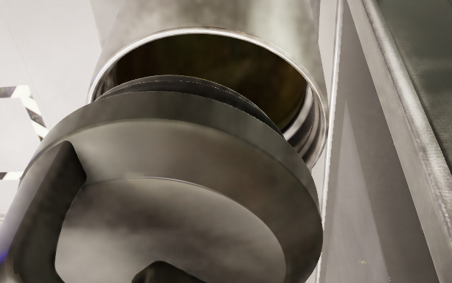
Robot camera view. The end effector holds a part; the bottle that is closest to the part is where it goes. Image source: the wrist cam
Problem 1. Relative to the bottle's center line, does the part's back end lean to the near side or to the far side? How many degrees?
Near side, 6°
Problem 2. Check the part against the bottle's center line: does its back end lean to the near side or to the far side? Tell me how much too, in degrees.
Near side, 6°
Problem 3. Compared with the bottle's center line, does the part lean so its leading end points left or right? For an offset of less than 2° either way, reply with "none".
none
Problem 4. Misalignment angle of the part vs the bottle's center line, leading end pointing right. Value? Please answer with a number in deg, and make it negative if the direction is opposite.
1
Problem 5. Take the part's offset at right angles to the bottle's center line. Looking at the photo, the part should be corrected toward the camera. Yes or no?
Yes
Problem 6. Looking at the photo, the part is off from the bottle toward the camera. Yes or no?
No
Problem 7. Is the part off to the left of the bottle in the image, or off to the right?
It's off to the left.
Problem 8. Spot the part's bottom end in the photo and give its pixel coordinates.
[179, 162]
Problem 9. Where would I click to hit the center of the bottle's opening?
[203, 134]
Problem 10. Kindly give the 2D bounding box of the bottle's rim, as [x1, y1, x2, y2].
[91, 34, 321, 203]
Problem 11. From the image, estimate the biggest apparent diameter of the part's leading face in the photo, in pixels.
209 px
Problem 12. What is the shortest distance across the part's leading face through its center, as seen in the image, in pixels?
156 px
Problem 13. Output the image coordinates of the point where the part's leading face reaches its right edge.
[283, 177]
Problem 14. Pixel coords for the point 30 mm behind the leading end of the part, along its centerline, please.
[164, 244]
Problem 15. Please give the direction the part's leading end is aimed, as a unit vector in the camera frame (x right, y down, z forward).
[0.12, -0.62, 0.77]
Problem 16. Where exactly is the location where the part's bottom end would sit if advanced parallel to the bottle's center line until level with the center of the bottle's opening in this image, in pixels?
[183, 140]
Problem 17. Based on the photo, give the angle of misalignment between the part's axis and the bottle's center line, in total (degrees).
6°
